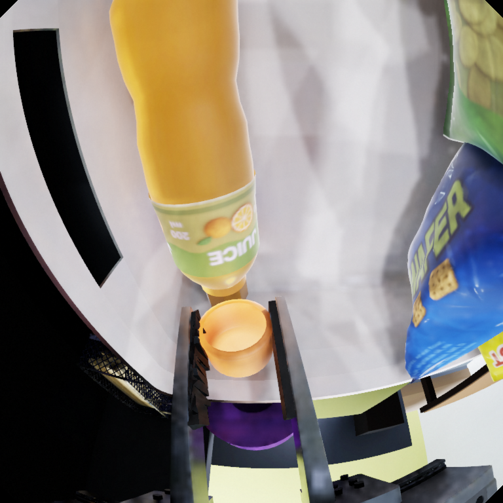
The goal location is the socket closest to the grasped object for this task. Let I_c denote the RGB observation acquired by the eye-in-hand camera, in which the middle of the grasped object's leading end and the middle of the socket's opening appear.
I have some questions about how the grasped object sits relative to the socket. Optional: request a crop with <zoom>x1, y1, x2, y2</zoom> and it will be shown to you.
<zoom>180, 290, 330, 440</zoom>
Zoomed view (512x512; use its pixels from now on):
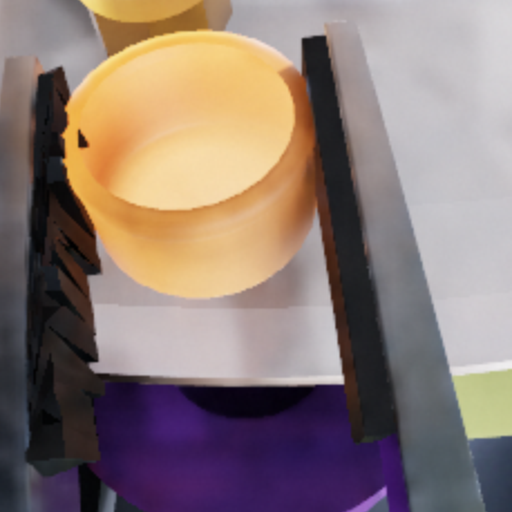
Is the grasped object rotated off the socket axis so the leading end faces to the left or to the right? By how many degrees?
0 degrees
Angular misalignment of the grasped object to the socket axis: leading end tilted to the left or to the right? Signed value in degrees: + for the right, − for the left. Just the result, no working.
0
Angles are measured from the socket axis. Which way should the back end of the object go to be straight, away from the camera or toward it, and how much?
Toward the camera, 7 degrees.
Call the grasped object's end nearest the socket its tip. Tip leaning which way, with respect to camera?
Toward the camera.
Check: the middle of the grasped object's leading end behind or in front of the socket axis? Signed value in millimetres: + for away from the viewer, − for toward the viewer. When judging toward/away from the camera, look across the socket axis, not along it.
2
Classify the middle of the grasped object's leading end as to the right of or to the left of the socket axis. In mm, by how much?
left, 1 mm
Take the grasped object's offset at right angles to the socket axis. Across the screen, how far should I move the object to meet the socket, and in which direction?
1 mm to the right
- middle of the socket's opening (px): (246, 340)
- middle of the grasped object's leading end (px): (207, 207)
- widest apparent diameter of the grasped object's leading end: 218 px
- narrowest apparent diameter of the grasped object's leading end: 174 px
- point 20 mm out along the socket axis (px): (237, 305)
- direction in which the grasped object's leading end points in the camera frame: [0.11, 0.84, 0.53]
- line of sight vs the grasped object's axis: 35 degrees
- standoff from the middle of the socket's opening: 53 mm
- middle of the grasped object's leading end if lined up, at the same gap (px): (215, 220)
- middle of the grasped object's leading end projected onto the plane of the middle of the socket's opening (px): (240, 331)
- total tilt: 7 degrees
